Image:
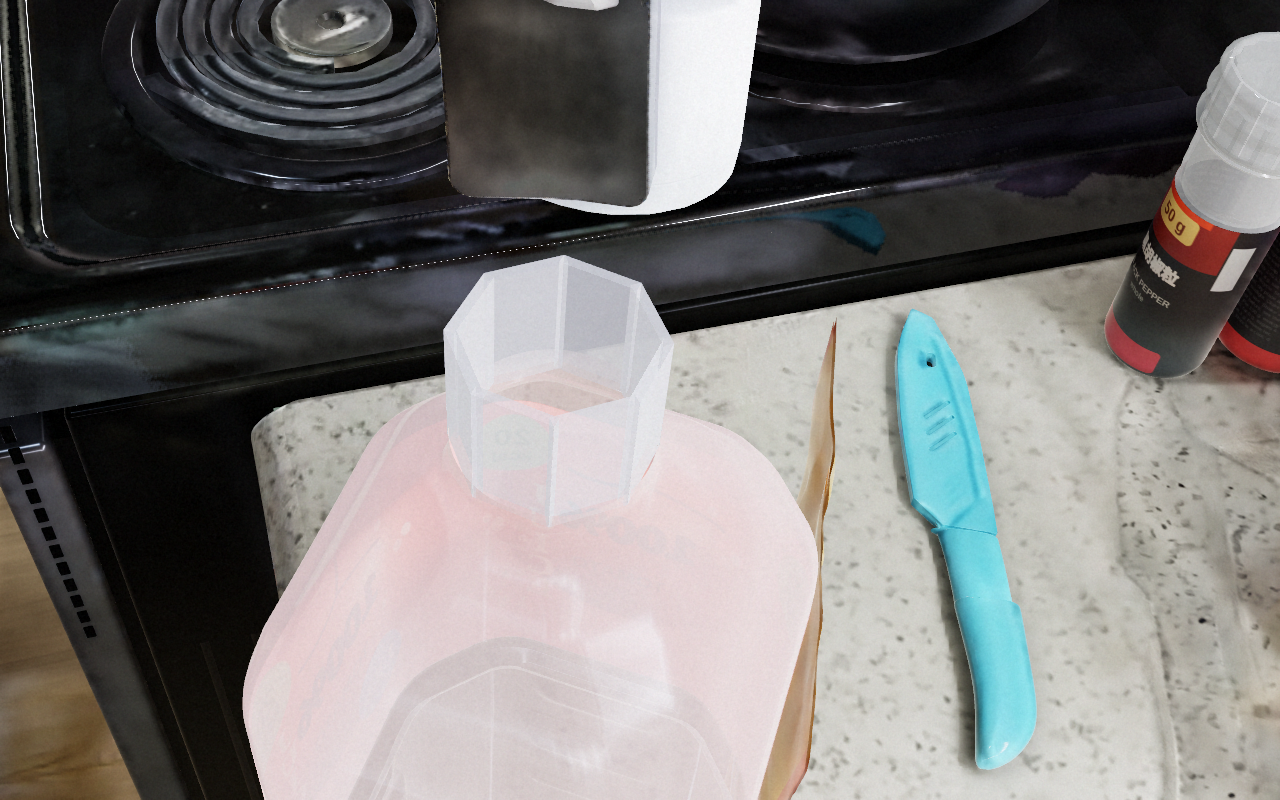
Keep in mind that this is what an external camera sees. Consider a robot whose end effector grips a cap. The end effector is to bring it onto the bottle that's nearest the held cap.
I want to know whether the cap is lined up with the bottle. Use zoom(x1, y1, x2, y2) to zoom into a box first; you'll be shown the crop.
zoom(340, 0, 900, 560)
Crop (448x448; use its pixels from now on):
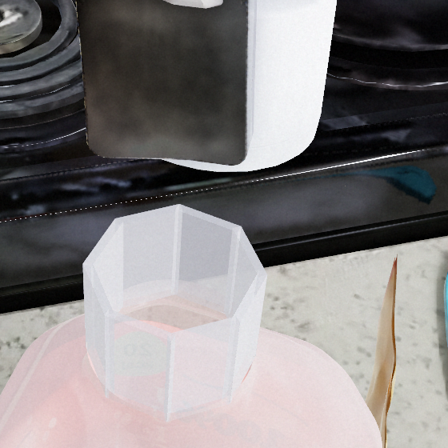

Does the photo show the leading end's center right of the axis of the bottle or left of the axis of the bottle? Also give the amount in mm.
right, 3.3 mm

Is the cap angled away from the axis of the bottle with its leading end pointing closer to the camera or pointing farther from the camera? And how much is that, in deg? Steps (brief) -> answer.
Leading end at (208, 107)
10 mm back along its center line: (218, 47)
If it were straight, that would be at (212, 52)
The difference has a component of 6.1 px farther from the camera
At about 4.39 px/mm, that's 6.1 / 4.39 = 1.4 mm
Its tail end leans asin(1.4 / 10) = 8° that way, so its leading end points closer to the camera
Final answer: closer, 8°

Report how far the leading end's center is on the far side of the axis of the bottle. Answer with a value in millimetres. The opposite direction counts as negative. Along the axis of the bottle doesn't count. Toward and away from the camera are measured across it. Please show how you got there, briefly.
Leading end at (208, 107), bottle at (175, 269)
Gap along the axis ≈ 16.9 mm
Pushed straight on, it lands at (202, 190)
Its miss has a component of 80.5 px farther from the camera
Scale that way ≈ 4.68 px/mm
Offset = 80.5 / 4.68 = 17.2 mm
Final answer: +17.2

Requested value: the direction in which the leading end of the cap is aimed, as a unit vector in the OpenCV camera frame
[-0.15, 0.73, 0.67]

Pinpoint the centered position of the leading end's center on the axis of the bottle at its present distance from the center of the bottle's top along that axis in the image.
(179, 187)

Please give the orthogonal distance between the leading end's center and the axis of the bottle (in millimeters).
17.5 mm
